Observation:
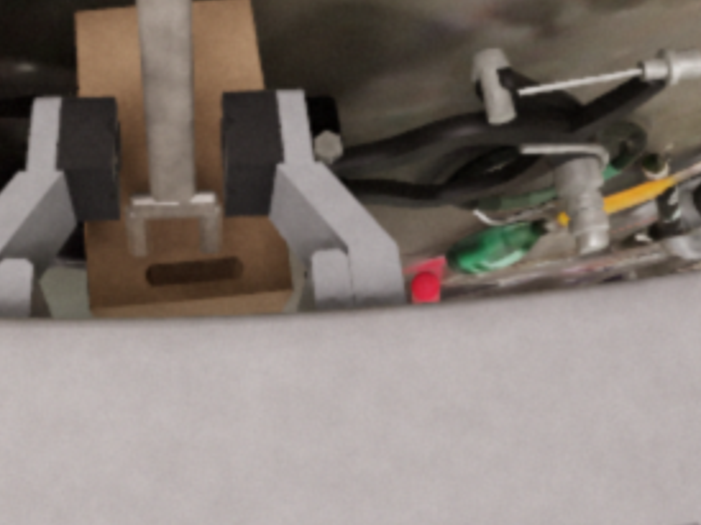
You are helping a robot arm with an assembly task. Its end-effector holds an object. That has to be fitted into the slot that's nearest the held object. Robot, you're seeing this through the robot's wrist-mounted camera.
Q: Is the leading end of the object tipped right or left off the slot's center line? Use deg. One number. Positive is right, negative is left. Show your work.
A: Leading end at (175, 252)
50 mm back along its center line: (167, 76)
If it were straight, that would be at (170, 172)
The difference has a component of 2.4 px left
At about 6.02 px/mm, that's 2.4 / 6.02 = 0.4 mm
Its tail end leans asin(0.4 / 50) = 0° that way
Answer: 0

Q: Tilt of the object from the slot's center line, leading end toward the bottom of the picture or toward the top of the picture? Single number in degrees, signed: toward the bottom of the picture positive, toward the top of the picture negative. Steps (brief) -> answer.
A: Leading end at (175, 252)
50 mm back along its center line: (167, 76)
If it were straight, that would be at (170, 172)
The difference has a component of 105.3 px toward the top of the picture
At about 5.51 px/mm, that's 105.3 / 5.51 = 19.1 mm
Its tail end leans asin(19.1 / 50) = 22° that way, so its leading end points toward the bottom of the picture
Answer: +22

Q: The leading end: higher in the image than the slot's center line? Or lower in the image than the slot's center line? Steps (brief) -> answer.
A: Leading end at (175, 252), slot at (194, 271)
Gap along the axis ≈ 1.1 mm
Pushed straight in, it lands at (175, 253)
Its miss has a component of 18.1 px toward the top of the picture
Scale that way ≈ 4.44 px/mm
Offset = 18.1 / 4.44 = 4.1 mm
Answer: higher

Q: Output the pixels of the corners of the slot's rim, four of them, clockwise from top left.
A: (144, 265), (242, 255), (245, 277), (146, 287)

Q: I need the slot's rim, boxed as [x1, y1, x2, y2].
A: [144, 255, 245, 287]

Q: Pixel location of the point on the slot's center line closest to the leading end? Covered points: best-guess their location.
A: (194, 270)
